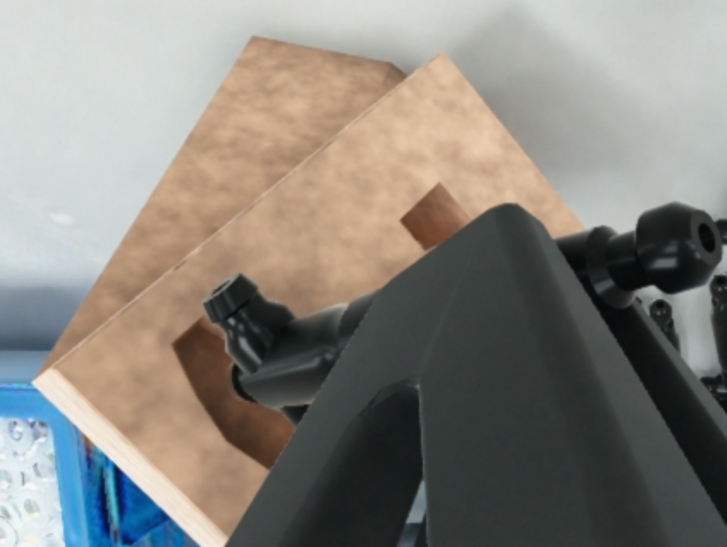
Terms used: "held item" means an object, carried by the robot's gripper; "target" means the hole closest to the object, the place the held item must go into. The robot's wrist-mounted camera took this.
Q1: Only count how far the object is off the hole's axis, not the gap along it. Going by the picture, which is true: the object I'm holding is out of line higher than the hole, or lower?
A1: higher
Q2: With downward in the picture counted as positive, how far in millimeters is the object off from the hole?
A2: -3 mm
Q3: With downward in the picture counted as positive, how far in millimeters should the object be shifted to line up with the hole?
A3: +3 mm
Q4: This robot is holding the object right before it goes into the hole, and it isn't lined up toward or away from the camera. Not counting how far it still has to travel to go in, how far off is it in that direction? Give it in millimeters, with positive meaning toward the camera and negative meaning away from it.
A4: +6 mm
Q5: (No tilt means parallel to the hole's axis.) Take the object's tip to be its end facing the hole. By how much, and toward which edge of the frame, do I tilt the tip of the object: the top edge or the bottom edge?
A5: 4° toward the top edge
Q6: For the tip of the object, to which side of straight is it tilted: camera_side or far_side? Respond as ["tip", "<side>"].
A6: ["tip", "camera_side"]
